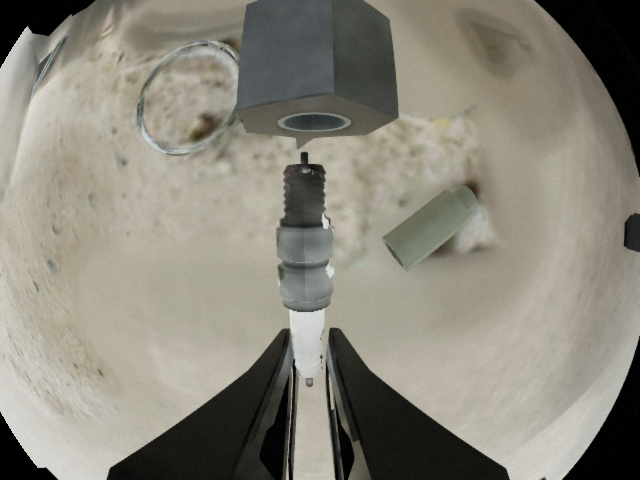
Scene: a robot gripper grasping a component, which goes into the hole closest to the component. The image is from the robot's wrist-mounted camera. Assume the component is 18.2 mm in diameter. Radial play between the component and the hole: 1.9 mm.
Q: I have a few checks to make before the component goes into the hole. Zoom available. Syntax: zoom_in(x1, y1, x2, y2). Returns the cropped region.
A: zoom_in(110, 0, 480, 370)
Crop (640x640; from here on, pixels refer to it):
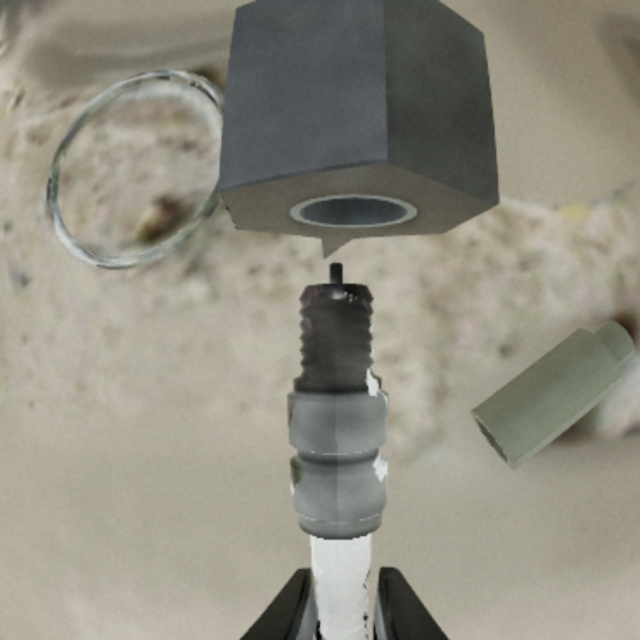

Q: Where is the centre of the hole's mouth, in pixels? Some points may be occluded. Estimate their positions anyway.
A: (353, 213)

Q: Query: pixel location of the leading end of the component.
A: (336, 261)

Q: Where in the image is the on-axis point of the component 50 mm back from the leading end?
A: (340, 526)

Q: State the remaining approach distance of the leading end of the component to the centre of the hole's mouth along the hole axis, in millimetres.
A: 12.1 mm

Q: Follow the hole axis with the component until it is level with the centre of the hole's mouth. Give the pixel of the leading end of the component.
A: (336, 196)

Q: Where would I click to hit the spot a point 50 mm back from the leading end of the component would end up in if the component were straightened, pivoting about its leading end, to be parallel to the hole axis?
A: (340, 526)

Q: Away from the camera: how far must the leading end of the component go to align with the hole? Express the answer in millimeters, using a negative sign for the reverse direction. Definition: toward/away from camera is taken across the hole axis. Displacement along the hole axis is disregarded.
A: +11.8

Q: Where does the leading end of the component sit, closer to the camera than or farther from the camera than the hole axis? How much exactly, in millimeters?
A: Closer, 11.8 mm
